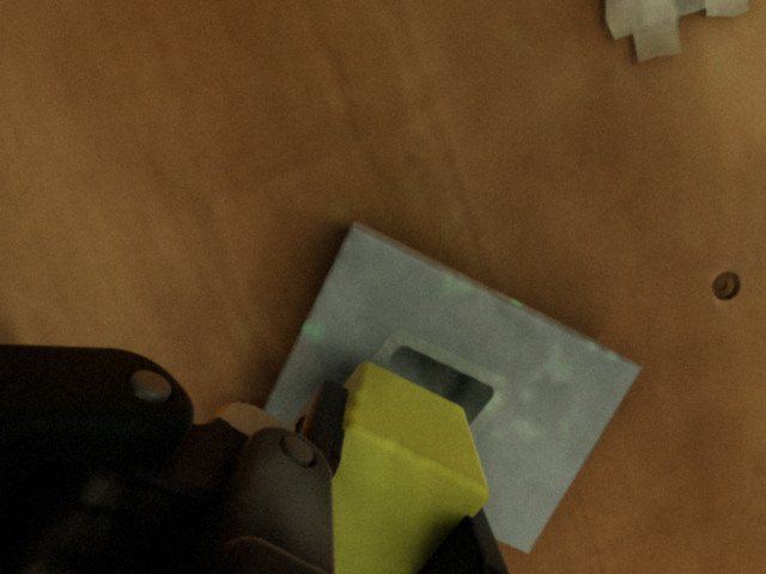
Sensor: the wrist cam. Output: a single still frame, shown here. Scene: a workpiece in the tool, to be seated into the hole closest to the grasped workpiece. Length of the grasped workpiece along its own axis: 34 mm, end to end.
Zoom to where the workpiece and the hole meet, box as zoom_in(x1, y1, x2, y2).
zoom_in(200, 234, 540, 574)
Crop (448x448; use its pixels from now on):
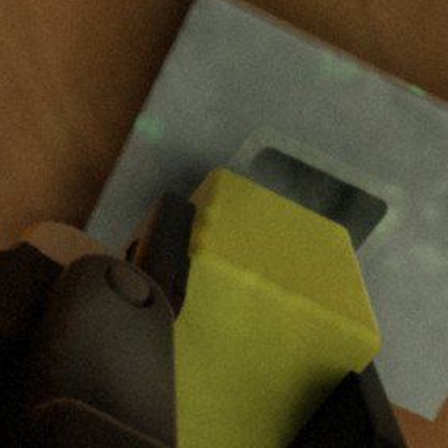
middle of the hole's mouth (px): [284, 230]
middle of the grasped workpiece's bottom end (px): [238, 252]
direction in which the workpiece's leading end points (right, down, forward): [0.04, -0.17, 0.99]
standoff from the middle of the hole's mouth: 9.4 mm
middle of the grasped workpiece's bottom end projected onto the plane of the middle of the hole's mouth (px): [237, 230]
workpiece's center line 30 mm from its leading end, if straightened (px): [242, 353]
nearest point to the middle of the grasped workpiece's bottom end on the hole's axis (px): [288, 252]
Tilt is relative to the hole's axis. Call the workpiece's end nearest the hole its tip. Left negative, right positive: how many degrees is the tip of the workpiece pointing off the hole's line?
3°
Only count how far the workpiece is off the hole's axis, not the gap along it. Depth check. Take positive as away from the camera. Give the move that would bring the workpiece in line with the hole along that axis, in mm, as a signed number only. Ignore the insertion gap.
+1.2
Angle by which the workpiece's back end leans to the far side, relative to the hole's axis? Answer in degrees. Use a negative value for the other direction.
-1
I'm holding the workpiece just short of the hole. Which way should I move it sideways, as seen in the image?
Right.
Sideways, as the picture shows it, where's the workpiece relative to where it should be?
Too far left
